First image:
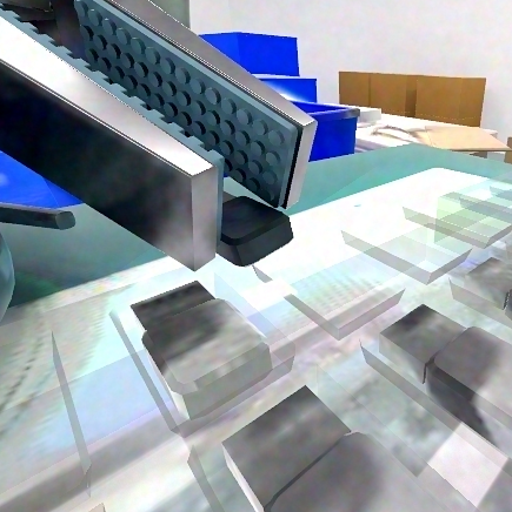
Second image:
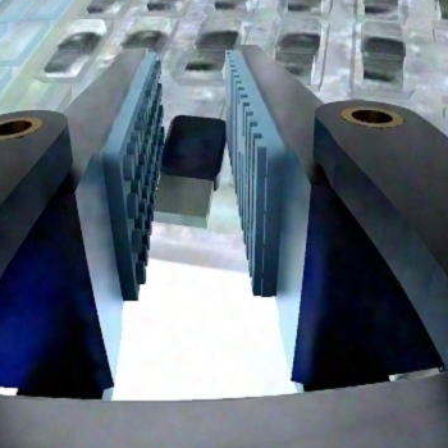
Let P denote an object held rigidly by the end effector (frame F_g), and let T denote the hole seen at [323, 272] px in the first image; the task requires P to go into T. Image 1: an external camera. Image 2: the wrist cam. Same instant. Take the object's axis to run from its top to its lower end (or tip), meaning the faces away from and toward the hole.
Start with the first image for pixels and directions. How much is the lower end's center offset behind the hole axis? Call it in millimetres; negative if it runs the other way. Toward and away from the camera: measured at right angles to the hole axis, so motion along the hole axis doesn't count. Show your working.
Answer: The first image: lower end at (235, 235), hole at (323, 272)
The second image: lower end at (191, 177), hole at (180, 128)
Let g be the gap along the axis, d the offset away from the first image's camera, and s the offset to the right in the first image
s ≈ -18.4 mm
In the first image it looks 10.3 mm out along the axis: 0.85 g + 0.52 d + 0.07 s = 10.3
In the second image it looks -1.0 mm across the axis (right is positive): -0.84 d - 0.55 s = -1.0
Solving: g = 5.5 mm, d = 13.2 mm
Final answer: 13.2
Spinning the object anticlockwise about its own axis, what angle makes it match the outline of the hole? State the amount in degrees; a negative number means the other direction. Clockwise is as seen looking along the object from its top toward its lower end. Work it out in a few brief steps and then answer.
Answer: Across its lower end, its midline runs from (206, 250) to (261, 222)
Matched to the hole, that would run from (205, 249) to (263, 223)
So it's rolled about 5° anticlockwise
Final answer: -5
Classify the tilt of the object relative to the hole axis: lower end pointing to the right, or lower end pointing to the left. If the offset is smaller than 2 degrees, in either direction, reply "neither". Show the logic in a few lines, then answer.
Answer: Lower end at (235, 235)
10 mm back along its center line: (223, 197)
If it were straight, that would be at (229, 195)
The difference has a component of 5.6 px to the left
At about 4.89 px/mm, that's 5.6 / 4.89 = 1.1 mm
Its top leans asin(1.1 / 10) = 6° that way, so its lower end points to the right
Final answer: Right
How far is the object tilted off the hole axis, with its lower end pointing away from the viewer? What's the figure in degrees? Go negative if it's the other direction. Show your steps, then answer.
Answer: If it were straight, the object would be seen about 66° from end-on
It's seen about 61° from end-on
Its top leans 66 - 61 = 5° toward the viewer, so its lower end points away from the viewer
Final answer: 5
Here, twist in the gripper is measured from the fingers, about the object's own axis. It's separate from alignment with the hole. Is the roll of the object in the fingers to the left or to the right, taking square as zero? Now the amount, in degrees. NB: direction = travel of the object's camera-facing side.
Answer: Left, 11 degrees
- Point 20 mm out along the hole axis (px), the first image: (319, 188)
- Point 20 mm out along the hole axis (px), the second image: (164, 74)
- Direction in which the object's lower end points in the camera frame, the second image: [-0.01, 0.62, 0.79]
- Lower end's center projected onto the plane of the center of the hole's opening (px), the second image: (196, 191)
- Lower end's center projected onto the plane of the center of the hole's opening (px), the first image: (239, 255)
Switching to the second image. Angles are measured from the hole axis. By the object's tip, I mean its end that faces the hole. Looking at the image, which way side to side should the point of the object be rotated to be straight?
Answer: Right
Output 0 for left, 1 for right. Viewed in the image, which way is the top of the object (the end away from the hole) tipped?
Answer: 1
